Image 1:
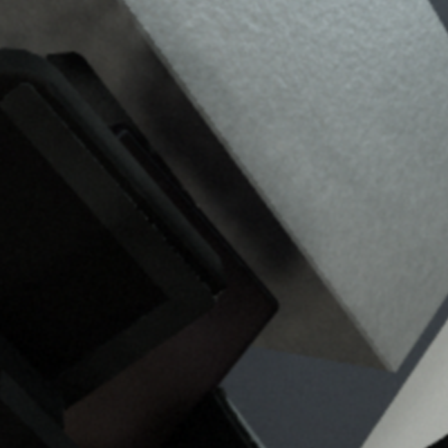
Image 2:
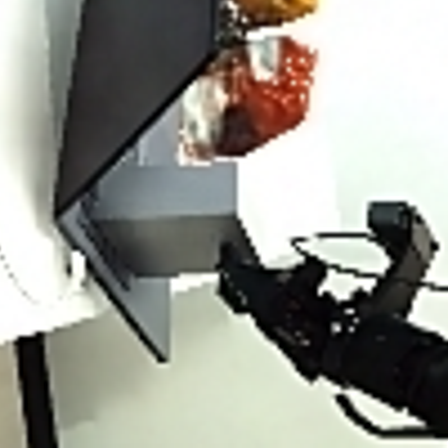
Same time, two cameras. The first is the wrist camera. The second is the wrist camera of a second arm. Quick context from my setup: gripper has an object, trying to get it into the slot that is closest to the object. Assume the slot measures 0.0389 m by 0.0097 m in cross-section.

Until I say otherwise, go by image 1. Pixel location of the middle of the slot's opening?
[137, 153]
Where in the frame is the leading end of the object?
[193, 215]
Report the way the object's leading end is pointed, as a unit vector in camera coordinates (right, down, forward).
[0.62, -0.73, 0.29]
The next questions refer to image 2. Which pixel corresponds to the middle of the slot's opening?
[221, 246]
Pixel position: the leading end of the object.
[236, 255]
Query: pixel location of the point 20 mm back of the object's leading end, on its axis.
[234, 279]
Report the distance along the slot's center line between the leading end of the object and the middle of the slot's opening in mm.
3 mm
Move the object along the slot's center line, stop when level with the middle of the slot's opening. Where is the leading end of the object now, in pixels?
[236, 251]
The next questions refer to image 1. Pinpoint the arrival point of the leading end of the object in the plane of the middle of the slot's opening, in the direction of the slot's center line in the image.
[205, 199]
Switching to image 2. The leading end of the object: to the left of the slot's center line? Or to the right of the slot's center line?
right
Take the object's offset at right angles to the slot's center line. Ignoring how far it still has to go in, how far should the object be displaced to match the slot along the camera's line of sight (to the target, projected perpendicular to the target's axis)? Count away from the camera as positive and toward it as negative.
-7 mm
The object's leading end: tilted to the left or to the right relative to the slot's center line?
right
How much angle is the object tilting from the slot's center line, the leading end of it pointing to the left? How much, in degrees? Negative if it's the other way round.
-4
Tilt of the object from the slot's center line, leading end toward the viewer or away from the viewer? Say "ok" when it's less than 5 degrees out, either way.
ok
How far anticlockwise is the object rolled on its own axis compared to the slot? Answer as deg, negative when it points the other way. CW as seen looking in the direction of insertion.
+6
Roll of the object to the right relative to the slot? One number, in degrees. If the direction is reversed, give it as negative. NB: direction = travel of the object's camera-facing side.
-6
